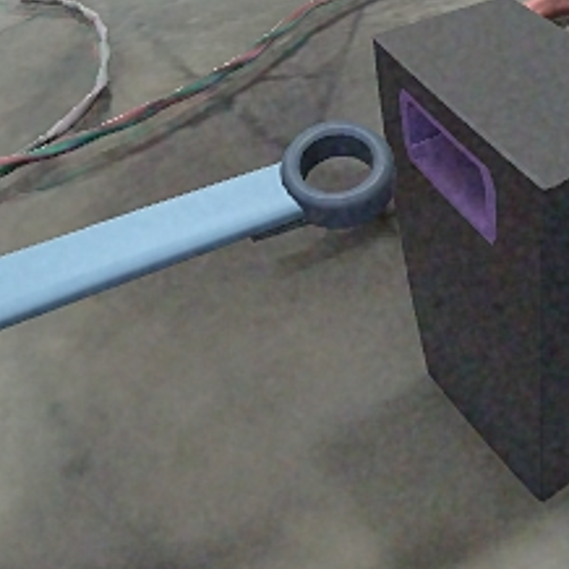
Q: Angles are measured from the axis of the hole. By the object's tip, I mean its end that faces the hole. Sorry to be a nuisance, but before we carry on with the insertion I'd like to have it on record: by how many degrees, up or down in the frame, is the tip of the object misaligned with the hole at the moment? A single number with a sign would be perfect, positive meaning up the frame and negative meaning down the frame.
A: -4°
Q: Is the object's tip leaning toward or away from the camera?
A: It's leaning toward the camera.
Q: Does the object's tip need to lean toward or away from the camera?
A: It needs to lean away from the camera.
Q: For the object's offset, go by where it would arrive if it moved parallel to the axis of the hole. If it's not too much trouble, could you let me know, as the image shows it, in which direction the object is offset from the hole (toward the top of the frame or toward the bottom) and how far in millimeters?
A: Toward the top of the frame, 3.5 mm
